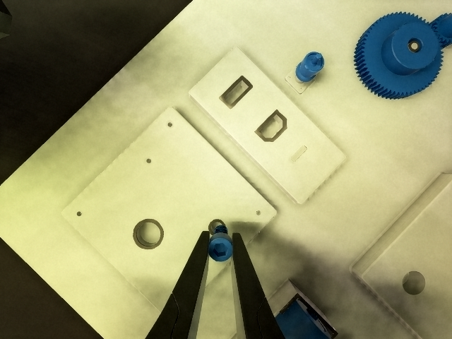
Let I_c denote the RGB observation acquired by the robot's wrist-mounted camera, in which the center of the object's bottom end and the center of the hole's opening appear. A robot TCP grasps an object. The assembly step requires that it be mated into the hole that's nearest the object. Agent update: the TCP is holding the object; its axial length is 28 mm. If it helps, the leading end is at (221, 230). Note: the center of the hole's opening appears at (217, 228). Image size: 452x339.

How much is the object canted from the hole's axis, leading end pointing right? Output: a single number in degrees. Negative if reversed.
+1

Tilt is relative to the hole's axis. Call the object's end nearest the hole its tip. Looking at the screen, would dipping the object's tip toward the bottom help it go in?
Yes

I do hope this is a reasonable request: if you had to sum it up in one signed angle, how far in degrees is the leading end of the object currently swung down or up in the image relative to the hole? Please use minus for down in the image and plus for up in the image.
+5°

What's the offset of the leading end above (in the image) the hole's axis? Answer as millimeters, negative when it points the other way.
+2.6

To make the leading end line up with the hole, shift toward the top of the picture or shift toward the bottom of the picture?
Down

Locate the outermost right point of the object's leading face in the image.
(227, 230)

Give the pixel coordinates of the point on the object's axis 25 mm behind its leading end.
(220, 247)

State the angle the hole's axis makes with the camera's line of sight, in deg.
14°

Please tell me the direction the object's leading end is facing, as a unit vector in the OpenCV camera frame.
[-0.01, -0.07, 1.00]

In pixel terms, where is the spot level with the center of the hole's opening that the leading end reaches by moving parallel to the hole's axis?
(221, 224)

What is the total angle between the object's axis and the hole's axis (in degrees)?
5°
